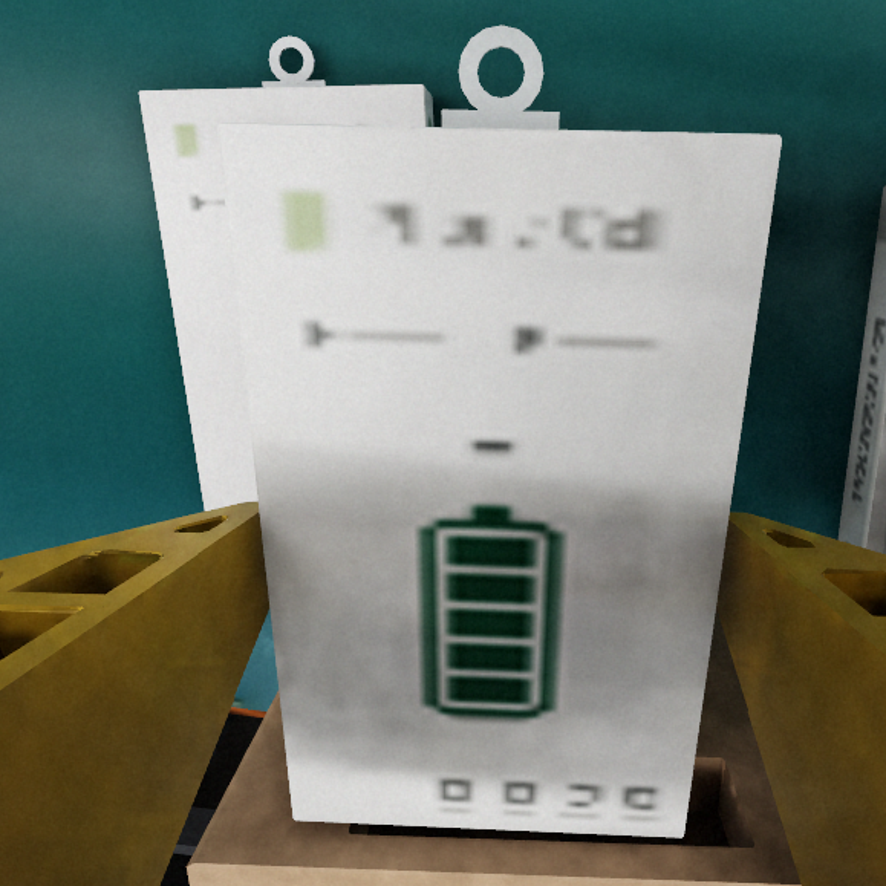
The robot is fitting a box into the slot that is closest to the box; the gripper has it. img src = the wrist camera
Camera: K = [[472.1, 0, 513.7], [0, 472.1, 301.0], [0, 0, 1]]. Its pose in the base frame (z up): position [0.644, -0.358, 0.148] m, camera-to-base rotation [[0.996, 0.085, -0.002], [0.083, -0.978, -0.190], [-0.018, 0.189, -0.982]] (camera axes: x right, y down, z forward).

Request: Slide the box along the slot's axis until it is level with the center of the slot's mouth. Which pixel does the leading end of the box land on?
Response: (489, 796)
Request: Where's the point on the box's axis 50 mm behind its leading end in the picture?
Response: (492, 592)
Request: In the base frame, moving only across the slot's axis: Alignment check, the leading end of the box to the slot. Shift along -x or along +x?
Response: +x
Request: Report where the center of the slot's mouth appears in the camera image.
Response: (547, 793)
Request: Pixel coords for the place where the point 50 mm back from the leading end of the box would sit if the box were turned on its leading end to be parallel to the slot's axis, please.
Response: (485, 585)
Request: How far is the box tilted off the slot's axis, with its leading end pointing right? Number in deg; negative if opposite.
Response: -2
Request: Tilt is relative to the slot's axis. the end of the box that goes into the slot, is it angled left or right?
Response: left
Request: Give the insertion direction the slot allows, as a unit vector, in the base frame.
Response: [0.09, -1.00, 0.00]
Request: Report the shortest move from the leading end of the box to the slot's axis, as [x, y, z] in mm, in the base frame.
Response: [12.3, 1.1, -0.7]
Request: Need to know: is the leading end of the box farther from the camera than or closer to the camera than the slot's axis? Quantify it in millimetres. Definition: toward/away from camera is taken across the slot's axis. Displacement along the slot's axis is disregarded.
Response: Closer, 0.6 mm
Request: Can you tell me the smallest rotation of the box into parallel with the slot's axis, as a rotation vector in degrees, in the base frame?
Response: [-2, 0, 2]
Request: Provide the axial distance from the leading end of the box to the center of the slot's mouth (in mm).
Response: 1.5 mm
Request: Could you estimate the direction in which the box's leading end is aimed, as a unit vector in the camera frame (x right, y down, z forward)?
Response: [-0.02, 0.97, 0.22]
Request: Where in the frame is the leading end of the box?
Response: (489, 790)
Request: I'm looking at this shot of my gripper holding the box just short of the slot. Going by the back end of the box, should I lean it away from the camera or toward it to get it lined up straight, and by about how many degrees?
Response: Away from the camera, 2°
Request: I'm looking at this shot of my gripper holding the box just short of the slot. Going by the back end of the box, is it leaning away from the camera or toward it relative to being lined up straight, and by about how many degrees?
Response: Toward the camera, 2°
